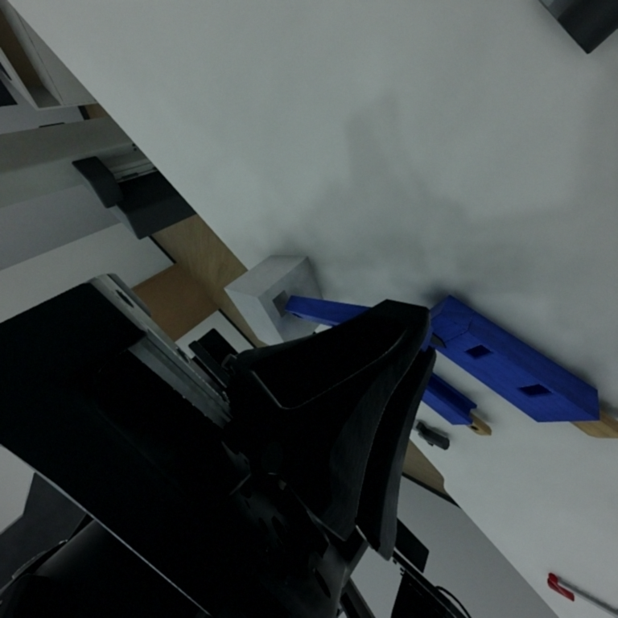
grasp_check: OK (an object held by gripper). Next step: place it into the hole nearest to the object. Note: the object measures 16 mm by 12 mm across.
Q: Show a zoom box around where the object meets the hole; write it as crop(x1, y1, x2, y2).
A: crop(210, 230, 350, 370)
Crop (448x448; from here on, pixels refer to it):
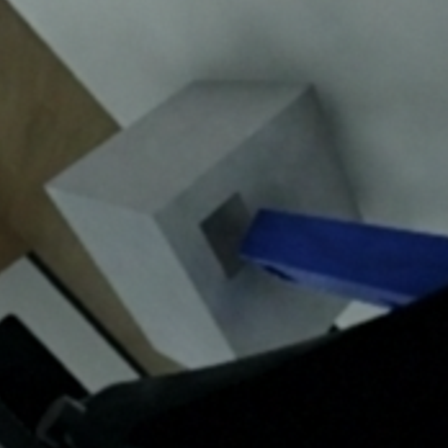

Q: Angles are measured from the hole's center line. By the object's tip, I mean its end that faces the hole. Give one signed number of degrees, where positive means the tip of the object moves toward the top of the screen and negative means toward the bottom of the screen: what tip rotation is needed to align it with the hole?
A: 2

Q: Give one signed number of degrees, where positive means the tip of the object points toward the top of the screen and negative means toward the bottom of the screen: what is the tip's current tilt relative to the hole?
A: -2

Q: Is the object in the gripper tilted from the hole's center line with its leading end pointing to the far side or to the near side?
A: Far side

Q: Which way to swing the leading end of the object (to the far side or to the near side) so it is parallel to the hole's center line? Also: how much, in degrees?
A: 6° to the near side

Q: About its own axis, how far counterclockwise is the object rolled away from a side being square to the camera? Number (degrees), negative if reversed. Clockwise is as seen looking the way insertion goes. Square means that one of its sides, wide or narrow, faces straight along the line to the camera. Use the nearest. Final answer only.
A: -16

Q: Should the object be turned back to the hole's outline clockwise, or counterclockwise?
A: clockwise

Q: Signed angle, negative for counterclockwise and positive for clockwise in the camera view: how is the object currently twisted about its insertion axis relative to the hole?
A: -26°

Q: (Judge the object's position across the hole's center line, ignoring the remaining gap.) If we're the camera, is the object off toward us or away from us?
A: away from us
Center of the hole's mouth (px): (233, 236)
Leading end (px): (271, 245)
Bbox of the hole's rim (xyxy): [198, 189, 265, 281]
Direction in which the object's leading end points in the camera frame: [-0.65, -0.14, 0.75]
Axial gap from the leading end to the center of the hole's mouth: 3.8 mm
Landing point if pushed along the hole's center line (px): (260, 242)
